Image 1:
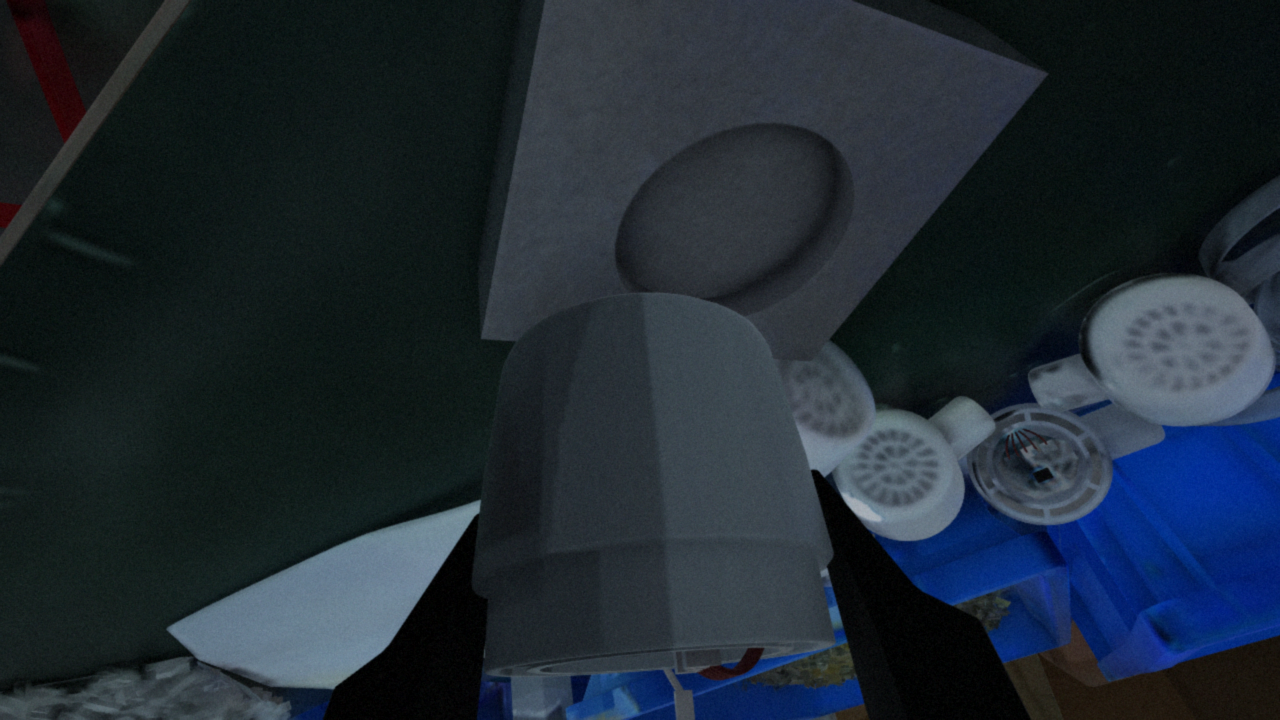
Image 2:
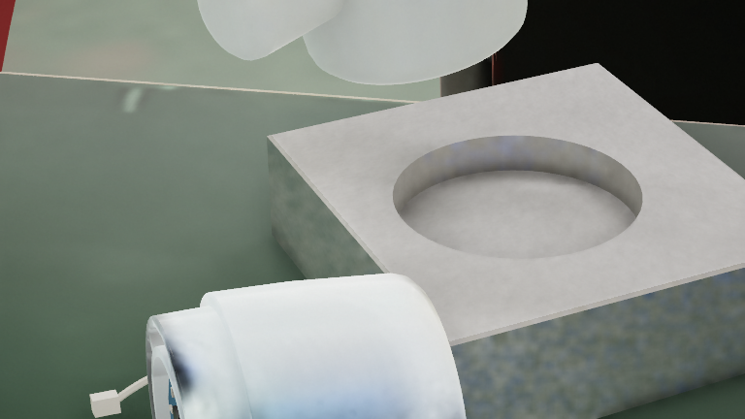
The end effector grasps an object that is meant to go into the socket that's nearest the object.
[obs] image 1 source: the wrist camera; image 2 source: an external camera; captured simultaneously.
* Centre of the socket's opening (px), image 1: [735, 239]
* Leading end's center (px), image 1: [636, 363]
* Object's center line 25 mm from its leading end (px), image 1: [645, 478]
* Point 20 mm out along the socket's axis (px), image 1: [762, 295]
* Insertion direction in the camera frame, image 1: [-0.20, -0.76, 0.61]
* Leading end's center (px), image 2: [419, 38]
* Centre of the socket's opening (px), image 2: [517, 193]
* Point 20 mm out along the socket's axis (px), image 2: [518, 120]
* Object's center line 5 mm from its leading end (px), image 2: [415, 20]
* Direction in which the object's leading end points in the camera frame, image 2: [0.20, 0.85, 0.49]
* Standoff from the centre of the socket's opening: 32 mm
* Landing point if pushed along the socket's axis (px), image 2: [420, 153]
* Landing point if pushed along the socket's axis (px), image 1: [610, 262]
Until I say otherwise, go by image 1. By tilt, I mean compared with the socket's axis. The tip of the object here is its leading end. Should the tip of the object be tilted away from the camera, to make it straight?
Yes
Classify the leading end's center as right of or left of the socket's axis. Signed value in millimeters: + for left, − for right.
30
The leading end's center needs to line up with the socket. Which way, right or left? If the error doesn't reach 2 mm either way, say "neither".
Right
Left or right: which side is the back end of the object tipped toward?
Left
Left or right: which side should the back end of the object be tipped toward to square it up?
Right
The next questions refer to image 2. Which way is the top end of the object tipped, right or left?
It's tipped left.
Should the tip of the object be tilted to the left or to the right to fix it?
The tip should be tilted to the left.
